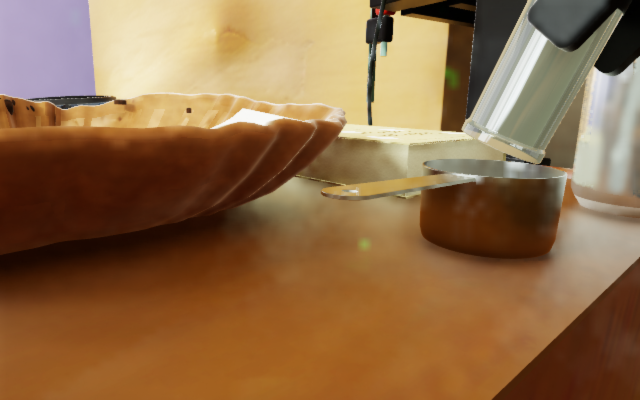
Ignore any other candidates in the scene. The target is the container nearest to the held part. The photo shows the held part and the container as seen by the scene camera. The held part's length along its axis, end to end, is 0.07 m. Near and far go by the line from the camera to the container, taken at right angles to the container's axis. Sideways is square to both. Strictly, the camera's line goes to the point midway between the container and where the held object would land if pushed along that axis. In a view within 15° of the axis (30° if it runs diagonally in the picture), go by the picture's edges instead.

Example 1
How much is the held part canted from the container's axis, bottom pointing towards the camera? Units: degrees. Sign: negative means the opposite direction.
-2

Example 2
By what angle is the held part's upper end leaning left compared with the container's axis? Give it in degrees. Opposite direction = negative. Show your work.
Bottom at (499, 145)
30 mm back along its center line: (538, 73)
If it were straight, that would be at (508, 68)
The difference has a component of 30.5 px right
At about 2.84 px/mm, that's 30.5 / 2.84 = 10.7 mm
Its upper end leans asin(10.7 / 30) = 21° that way, so its bottom points left
So: -21

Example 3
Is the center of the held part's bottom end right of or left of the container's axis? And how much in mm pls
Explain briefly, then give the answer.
Bottom at (499, 145), container at (490, 167)
Gap along the axis ≈ 8.7 mm
Pushed straight in, it lands at (497, 167)
Its miss has a component of 6.3 px right
Scale that way ≈ 2.64 px/mm
Offset = 6.3 / 2.64 = 2.4 mm
So: Right, 2.4 mm

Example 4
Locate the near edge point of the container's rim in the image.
(489, 176)

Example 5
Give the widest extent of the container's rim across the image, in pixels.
141 px

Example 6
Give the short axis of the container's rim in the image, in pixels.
17 px

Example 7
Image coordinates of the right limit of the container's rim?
(564, 172)

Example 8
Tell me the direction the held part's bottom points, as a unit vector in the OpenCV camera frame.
[-0.34, 0.87, 0.36]

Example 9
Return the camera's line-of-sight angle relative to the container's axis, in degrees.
83°

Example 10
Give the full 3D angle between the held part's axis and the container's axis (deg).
21°
